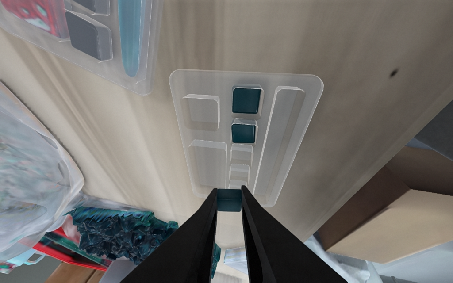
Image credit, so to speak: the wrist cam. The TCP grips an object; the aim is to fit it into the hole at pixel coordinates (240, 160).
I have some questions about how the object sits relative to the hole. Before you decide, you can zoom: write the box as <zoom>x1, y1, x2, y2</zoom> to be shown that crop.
<zoom>210, 130, 310, 230</zoom>
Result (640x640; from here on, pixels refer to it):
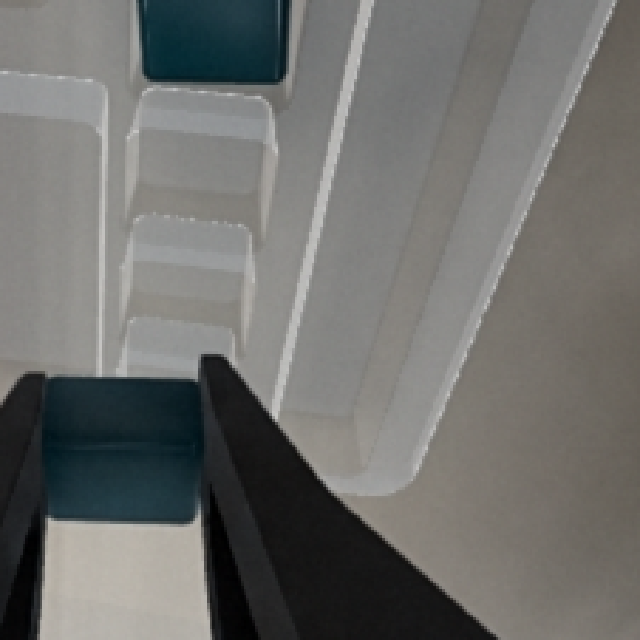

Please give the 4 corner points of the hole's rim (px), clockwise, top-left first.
[125, 127], [282, 144], [261, 257], [120, 239]

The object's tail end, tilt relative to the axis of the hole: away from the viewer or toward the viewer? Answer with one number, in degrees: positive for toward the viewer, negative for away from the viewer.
-1

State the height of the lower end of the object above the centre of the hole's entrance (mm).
30.2 mm

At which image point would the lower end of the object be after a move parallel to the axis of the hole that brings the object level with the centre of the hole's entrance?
[146, 245]

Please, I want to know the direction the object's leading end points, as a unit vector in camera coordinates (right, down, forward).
[0.03, -0.60, 0.80]

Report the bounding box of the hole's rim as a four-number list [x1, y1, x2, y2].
[120, 127, 282, 257]

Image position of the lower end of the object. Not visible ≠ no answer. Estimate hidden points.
[122, 414]

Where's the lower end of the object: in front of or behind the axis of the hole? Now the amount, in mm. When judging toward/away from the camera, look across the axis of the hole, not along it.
Behind, 12.3 mm

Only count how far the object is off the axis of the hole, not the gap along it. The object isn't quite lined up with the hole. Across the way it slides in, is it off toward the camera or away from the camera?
away

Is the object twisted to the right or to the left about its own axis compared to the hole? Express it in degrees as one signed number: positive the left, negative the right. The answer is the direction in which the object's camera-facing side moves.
1

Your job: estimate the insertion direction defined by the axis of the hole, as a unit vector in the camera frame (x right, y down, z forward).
[0.14, -0.58, 0.80]

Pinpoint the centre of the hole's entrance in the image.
[196, 195]
